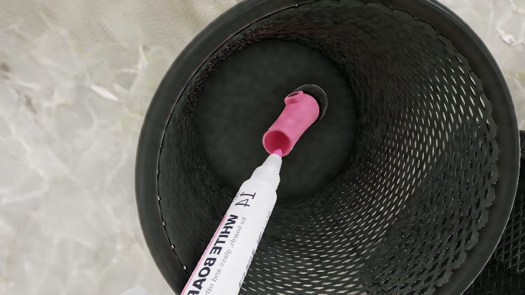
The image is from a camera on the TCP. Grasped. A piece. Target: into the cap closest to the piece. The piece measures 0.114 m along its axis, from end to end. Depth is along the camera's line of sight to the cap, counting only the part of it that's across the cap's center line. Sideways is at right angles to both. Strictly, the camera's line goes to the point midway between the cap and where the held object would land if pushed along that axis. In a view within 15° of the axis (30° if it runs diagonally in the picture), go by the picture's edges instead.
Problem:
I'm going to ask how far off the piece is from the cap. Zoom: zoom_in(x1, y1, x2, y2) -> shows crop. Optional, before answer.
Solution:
zoom_in(240, 80, 360, 200)
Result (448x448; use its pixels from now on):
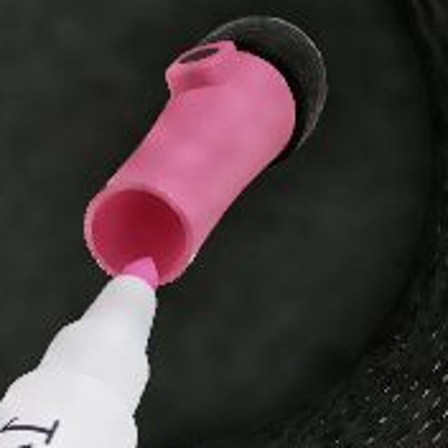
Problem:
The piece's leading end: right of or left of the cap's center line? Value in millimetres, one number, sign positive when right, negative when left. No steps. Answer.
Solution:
2.1
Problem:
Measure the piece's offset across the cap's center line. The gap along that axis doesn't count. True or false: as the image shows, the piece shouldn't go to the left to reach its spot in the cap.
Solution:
False
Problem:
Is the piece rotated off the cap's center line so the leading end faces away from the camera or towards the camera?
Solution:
Towards
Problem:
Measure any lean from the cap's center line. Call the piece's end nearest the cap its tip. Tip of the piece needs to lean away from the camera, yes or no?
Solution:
Yes
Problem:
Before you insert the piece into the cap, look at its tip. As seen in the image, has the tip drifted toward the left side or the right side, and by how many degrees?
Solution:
The left side, 6 degrees
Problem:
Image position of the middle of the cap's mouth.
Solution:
(138, 235)
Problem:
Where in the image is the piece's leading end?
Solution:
(148, 260)
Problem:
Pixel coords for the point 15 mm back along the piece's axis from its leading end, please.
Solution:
(102, 355)
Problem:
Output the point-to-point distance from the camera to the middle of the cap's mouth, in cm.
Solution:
12.8 cm
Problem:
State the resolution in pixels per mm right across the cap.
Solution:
10.8
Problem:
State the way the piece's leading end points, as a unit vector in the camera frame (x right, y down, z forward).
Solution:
[0.29, -0.52, 0.81]
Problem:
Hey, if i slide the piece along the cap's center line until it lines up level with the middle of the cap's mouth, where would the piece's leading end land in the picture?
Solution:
(158, 247)
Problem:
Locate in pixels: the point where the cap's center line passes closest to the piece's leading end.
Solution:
(128, 248)
